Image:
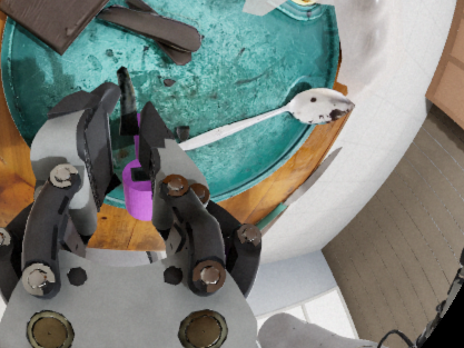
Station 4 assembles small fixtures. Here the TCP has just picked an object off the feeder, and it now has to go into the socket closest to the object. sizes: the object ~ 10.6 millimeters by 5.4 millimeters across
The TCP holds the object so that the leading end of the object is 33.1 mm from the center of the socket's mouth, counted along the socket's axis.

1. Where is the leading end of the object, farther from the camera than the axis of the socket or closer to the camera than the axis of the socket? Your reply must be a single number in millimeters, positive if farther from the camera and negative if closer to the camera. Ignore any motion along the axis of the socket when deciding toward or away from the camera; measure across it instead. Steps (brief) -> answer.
Leading end at [129, 133], socket at [146, 173]
Gap along the axis ≈ 33.1 mm
Pushed straight in, it lands at [132, 176]
Its miss has a component of 2.1 px closer to the camera
Scale that way ≈ 1.16 px/mm
Offset = 2.1 / 1.16 = 1.8 mm
So: -1.8

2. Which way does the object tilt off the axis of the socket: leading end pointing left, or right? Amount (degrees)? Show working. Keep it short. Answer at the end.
Leading end at [129, 133]
30 mm back along its center line: [125, 85]
If it were straight, that would be at [126, 82]
The difference has a component of 1.0 px left
At about 2.15 px/mm, that's 1.0 / 2.15 = 0.5 mm
Its tail end leans asin(0.5 / 30) = 1° that way, so its leading end points right
So: right, 1 degree

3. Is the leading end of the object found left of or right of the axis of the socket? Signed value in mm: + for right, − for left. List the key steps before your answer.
Leading end at [129, 133], socket at [146, 173]
Gap along the axis ≈ 33.1 mm
Pushed straight in, it lands at [132, 176]
Its miss has a component of 14.2 px left
Scale that way ≈ 1.62 px/mm
Offset = 14.2 / 1.62 = 8.8 mm
So: -8.8

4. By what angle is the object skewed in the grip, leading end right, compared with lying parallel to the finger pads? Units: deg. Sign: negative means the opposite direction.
3

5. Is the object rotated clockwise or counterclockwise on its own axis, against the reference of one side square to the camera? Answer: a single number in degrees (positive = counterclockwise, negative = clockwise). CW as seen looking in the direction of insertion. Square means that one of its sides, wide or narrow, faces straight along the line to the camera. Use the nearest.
-2

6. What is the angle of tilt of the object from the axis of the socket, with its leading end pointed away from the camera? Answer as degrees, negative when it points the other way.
6

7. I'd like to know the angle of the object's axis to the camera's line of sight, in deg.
47 degrees

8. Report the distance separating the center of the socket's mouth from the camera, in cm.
15.9 cm
